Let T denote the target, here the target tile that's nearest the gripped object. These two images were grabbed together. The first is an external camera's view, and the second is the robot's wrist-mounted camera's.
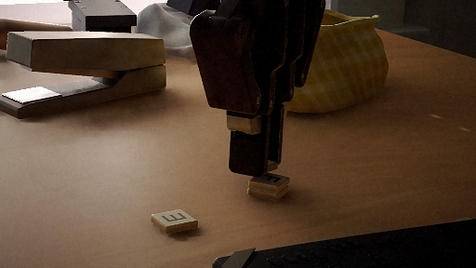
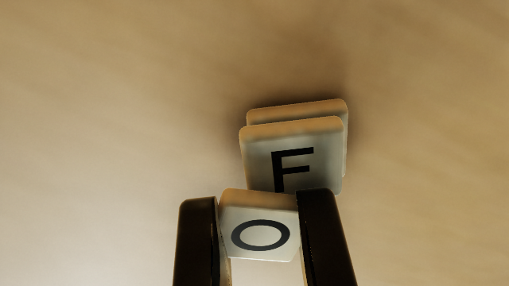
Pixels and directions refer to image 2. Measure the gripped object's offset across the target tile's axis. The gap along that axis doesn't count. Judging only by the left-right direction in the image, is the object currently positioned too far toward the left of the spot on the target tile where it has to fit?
Yes
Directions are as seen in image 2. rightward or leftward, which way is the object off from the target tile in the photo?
leftward
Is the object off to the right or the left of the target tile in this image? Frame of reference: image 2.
The left
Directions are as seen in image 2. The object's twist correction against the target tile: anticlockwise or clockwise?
The twist correction is anticlockwise.
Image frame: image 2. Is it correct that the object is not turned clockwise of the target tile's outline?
No
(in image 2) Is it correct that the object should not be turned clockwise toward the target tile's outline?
Yes
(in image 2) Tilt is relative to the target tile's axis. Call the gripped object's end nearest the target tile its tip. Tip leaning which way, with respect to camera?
Toward the camera.
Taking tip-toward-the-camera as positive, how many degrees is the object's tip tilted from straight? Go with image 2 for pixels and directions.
3 degrees
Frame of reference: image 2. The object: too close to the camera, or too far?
Too far
